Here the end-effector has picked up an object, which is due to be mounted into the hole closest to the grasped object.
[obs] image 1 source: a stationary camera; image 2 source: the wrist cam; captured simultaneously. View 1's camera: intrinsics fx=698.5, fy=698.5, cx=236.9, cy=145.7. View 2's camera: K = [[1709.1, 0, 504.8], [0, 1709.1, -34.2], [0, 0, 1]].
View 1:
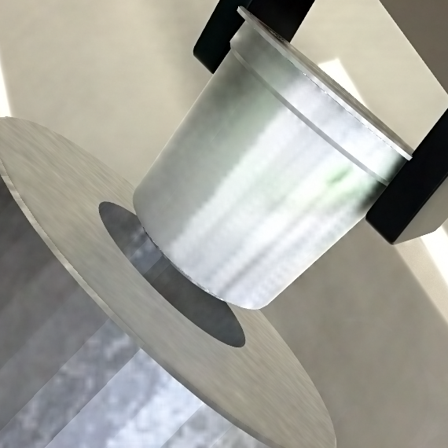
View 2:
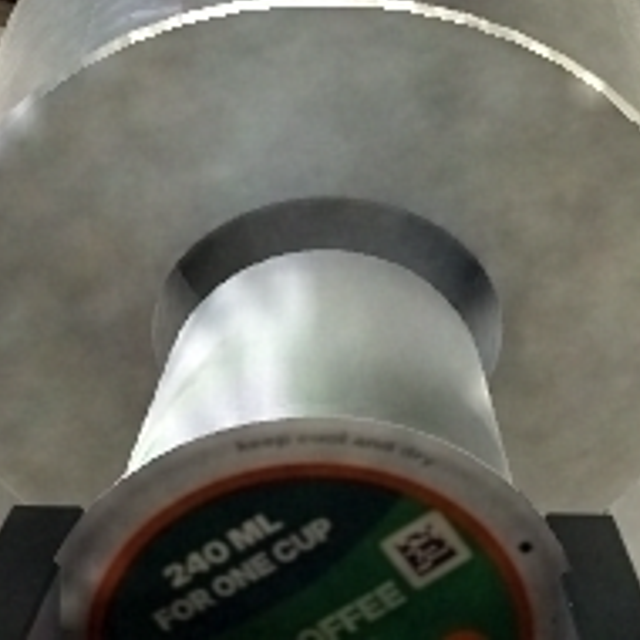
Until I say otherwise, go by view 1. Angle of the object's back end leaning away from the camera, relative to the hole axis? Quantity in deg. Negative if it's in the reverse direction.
-9
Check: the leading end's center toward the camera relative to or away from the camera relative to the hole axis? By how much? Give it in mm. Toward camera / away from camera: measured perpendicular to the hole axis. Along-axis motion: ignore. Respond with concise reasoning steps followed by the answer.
View 1: leading end at (196, 251), hole at (173, 271)
View 2: leading end at (325, 378), hole at (328, 336)
Let g be the gap along the axis, d the offset away from view 1's camera, and s the offset to the right in view 1
s ≈ 0.5 mm
In view 1 it looks 6.3 mm out along the axis: 0.98 g + 0.22 d = 6.3
In view 2 it looks 4.8 mm out along the axis: 0.66 g + 0.69 d + 0.29 s = 4.8
Solving: g = 6.3 mm, d = 0.8 mm
Answer: away, 0.8 mm
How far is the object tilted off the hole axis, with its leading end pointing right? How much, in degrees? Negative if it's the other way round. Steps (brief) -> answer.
Leading end at (196, 251)
30 mm back along its center line: (290, 143)
If it were straight, that would be at (297, 147)
The difference has a component of 7.9 px left
At about 4.91 px/mm, that's 7.9 / 4.91 = 1.6 mm
Its back end leans asin(1.6 / 30) = 3° that way, so its leading end points right
Answer: +3
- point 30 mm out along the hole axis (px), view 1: (274, 167)
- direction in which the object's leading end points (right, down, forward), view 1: [-0.64, 0.75, 0.18]
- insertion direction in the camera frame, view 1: [-0.69, 0.72, 0.03]
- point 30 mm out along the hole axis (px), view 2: (323, 532)
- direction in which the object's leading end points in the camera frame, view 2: [-0.07, -0.34, 0.94]
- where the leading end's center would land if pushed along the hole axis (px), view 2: (326, 341)
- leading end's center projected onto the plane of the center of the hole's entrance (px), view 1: (175, 272)
